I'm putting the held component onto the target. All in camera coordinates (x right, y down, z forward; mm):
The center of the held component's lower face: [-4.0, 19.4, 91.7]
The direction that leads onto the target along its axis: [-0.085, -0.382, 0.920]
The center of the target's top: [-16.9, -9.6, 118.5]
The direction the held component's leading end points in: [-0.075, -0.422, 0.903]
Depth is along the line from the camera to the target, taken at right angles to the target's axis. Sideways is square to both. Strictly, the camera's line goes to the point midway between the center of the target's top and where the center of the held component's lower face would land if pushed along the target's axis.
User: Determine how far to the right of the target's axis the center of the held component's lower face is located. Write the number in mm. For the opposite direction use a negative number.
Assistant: +10.5

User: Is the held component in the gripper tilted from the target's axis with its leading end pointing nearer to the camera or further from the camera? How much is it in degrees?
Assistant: Nearer, 3°

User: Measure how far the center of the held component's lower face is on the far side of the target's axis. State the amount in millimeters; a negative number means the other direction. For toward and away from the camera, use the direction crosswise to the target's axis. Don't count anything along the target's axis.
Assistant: +16.0

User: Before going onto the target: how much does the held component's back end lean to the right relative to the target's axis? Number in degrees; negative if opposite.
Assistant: 0
